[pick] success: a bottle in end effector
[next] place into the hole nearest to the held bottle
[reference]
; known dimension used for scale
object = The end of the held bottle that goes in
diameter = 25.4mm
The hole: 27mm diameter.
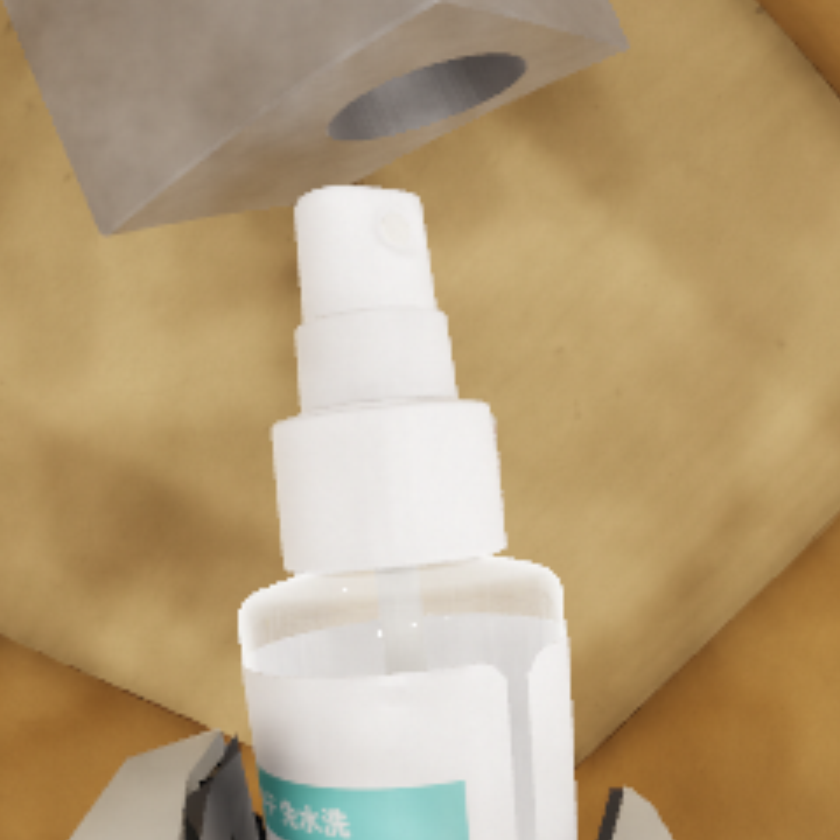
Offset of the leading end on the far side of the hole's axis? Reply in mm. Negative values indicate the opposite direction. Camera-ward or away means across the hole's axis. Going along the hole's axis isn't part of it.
-9.4

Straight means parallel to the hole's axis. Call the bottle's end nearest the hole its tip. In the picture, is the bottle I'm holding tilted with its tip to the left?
No

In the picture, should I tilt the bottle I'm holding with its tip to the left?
Yes

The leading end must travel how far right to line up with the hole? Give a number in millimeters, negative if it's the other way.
12.8

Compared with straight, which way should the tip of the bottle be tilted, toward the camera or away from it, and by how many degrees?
Toward the camera, 7°
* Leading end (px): [356, 197]
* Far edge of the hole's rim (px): [432, 123]
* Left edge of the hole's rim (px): [328, 135]
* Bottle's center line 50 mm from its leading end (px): [399, 601]
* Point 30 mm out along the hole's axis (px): [511, 302]
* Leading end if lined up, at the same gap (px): [460, 175]
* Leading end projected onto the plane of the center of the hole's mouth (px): [320, 115]
